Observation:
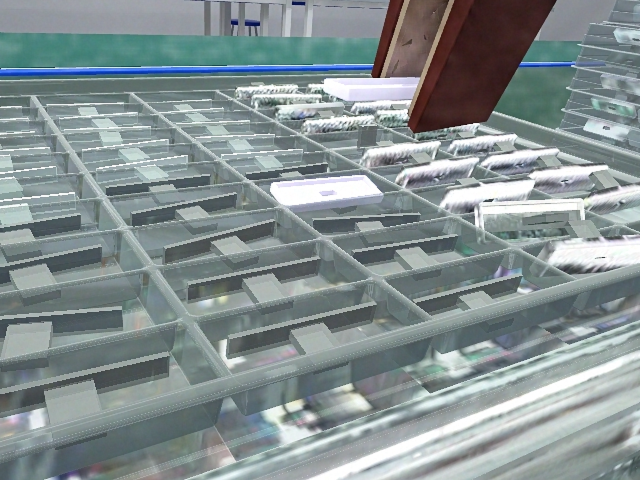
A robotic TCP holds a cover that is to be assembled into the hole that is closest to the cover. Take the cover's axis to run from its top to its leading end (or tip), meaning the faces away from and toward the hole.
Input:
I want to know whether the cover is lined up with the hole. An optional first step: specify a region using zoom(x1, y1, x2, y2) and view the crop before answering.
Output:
zoom(210, 30, 500, 320)
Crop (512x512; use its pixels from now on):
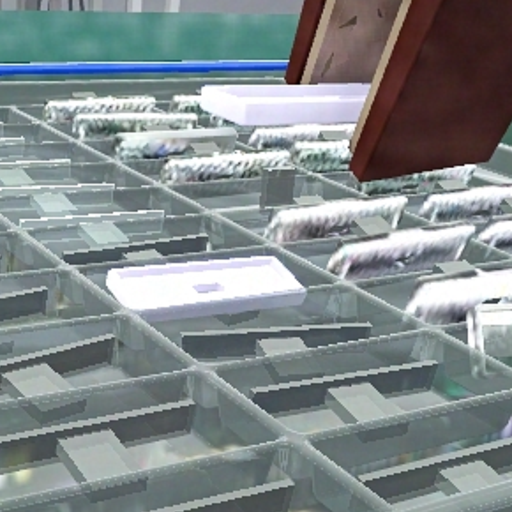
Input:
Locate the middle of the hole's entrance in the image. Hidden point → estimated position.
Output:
(281, 320)
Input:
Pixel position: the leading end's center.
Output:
(325, 114)
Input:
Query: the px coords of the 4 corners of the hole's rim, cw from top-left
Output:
(137, 313), (343, 285), (423, 327), (206, 364)
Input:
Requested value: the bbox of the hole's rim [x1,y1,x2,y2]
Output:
[137, 285, 423, 364]
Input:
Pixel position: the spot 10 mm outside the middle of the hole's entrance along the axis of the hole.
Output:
(288, 261)
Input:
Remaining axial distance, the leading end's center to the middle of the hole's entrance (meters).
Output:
0.034 m
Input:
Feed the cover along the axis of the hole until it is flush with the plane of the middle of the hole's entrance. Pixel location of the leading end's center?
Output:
(299, 330)
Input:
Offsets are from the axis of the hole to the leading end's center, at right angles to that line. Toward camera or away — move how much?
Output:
3 mm away from the camera.
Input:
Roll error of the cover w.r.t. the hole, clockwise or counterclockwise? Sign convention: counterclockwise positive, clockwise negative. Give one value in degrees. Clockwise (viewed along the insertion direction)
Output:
-1
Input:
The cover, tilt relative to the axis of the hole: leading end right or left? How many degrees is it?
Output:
0 degrees
